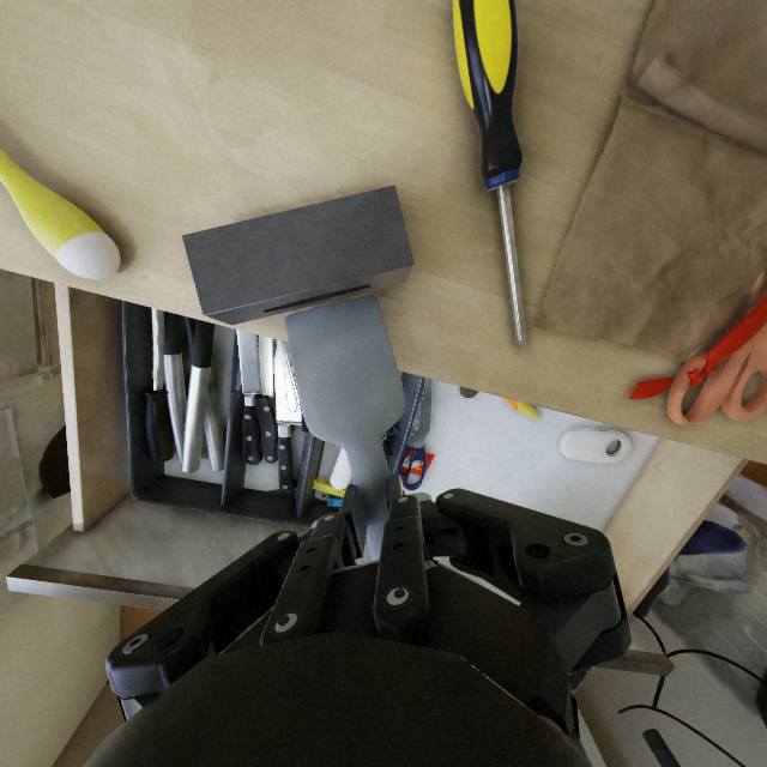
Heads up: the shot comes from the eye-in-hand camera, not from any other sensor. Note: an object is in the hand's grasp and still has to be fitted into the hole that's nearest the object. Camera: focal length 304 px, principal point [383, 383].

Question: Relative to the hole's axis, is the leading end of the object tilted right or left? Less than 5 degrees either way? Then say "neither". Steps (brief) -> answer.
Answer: Leading end at [329, 304]
50 mm back along its center line: [350, 389]
If it were straight, that would be at [351, 389]
The difference has a component of 0.5 px left
At about 1.77 px/mm, that's 0.5 / 1.77 = 0.3 mm
Its tail end leans asin(0.3 / 50) = 0° that way
Final answer: neither
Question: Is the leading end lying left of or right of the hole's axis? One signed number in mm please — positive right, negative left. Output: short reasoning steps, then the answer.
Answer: Leading end at [329, 304], hole at [317, 298]
Gap along the axis ≈ 2.7 mm
Pushed straight in, it lands at [328, 299]
Its miss has a component of 9.8 px right
Scale that way ≈ 1.81 px/mm
Offset = 9.8 / 1.81 = 5.4 mm
Final answer: 5.4
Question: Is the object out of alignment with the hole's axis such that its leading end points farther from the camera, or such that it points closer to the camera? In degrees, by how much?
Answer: Farther, 6 degrees
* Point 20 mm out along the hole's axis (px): [327, 334]
